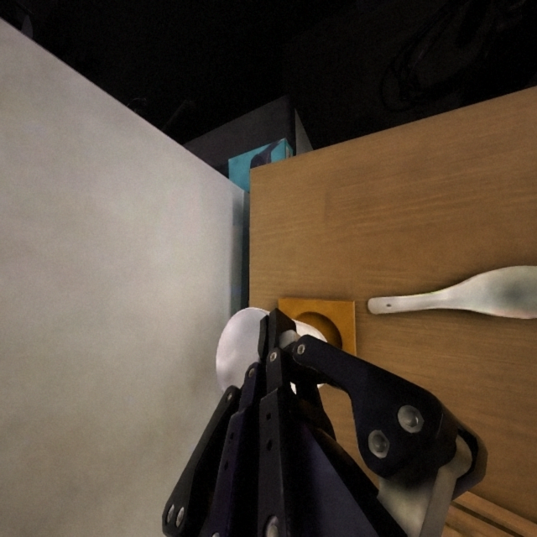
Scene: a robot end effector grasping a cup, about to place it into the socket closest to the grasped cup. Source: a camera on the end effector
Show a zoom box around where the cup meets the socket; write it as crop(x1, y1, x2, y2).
crop(160, 240, 380, 460)
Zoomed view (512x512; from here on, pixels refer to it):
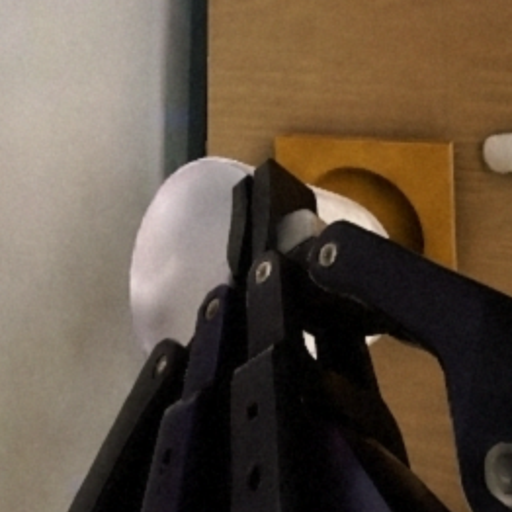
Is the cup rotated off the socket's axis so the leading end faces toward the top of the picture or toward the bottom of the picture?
Down
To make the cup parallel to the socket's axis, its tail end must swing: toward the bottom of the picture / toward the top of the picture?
Down
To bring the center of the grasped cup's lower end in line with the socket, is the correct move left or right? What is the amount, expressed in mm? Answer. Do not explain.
Right, 1.0 mm
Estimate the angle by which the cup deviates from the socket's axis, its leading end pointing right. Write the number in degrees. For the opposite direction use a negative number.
14
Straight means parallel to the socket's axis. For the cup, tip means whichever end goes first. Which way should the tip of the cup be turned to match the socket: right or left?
Left
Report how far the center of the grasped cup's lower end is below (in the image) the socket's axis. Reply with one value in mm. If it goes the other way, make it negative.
5.9
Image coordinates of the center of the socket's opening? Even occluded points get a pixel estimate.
[356, 231]
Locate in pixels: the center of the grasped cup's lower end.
[331, 269]
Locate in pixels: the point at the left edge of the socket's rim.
[295, 222]
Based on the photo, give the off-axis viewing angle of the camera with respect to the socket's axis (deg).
23°
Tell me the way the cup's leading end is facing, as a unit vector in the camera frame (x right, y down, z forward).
[0.63, 0.32, 0.71]
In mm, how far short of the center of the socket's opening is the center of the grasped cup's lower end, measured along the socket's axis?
Can't tell exactly at this size: about 33 to 60 mm. A closer look would help.
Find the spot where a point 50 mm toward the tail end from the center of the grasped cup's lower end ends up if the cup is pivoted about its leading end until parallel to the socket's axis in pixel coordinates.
[288, 320]
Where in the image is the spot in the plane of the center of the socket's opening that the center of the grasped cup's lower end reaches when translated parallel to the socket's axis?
[354, 242]
